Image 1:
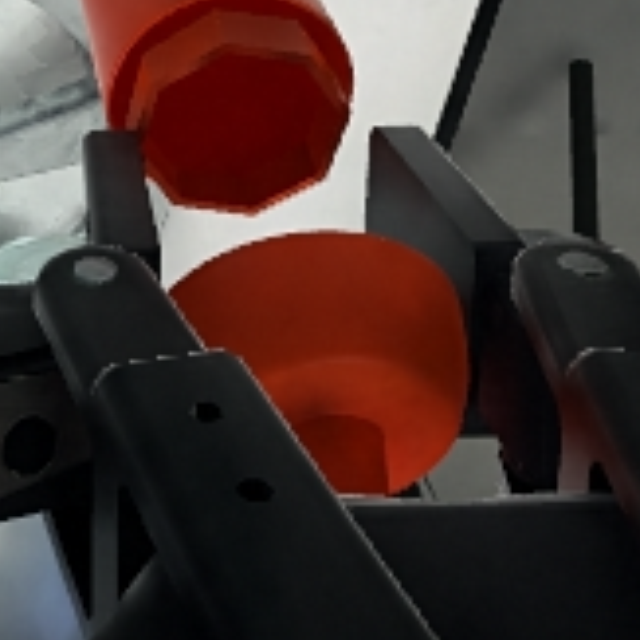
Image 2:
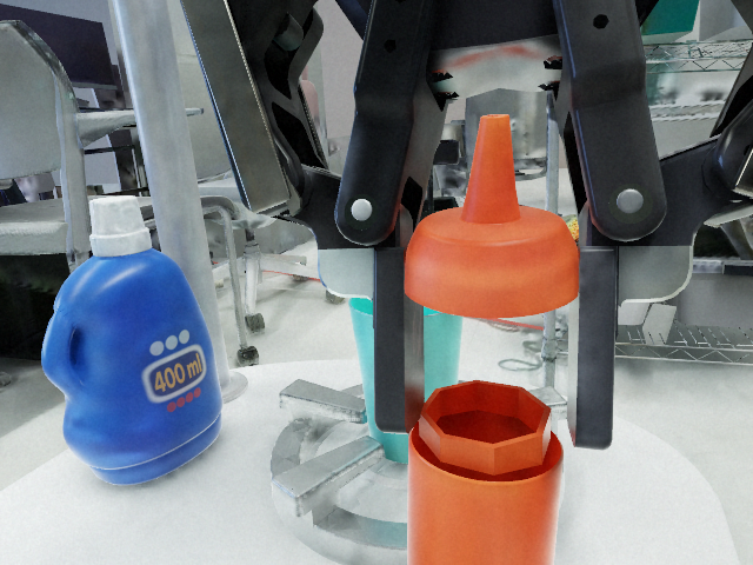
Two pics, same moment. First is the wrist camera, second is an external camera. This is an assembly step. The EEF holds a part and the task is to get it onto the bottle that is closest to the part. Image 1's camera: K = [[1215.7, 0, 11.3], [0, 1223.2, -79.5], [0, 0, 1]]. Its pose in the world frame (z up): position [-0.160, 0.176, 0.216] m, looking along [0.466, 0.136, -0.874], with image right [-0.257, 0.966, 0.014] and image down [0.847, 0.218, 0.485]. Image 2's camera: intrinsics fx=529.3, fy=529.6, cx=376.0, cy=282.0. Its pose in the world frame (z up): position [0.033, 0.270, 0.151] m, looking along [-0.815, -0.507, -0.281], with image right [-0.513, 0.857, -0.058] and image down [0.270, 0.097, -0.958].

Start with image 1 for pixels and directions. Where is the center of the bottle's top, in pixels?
(239, 133)
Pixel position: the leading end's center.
(298, 335)
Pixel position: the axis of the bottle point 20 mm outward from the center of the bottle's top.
(269, 241)
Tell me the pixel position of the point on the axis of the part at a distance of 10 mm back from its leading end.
(317, 416)
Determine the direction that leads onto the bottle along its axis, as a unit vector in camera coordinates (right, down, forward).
[-0.01, -0.49, 0.87]
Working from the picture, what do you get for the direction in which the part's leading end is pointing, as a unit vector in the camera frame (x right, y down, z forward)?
[-0.01, -0.57, 0.82]
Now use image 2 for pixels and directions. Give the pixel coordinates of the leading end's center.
(488, 282)
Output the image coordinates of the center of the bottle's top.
(484, 409)
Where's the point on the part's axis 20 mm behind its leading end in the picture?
(488, 184)
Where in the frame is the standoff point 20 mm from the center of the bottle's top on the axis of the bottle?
(483, 327)
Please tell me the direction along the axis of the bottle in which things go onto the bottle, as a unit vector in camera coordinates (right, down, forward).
[0.06, 0.96, 0.28]
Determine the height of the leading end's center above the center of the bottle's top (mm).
31.1
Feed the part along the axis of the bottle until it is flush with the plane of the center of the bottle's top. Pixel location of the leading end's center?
(488, 418)
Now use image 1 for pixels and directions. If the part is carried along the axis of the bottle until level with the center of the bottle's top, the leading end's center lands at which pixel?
(247, 153)
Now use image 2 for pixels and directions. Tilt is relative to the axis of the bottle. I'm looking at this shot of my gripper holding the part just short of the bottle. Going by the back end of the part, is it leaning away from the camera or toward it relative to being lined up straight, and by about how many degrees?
Toward the camera, 6.0°
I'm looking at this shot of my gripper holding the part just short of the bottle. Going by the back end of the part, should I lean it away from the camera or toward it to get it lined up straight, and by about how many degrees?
Away from the camera, 6.0°
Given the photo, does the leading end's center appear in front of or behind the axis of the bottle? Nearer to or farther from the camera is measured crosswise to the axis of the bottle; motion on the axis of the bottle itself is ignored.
In front
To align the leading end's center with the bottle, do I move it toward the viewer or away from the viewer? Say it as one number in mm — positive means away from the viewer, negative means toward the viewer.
+3.4
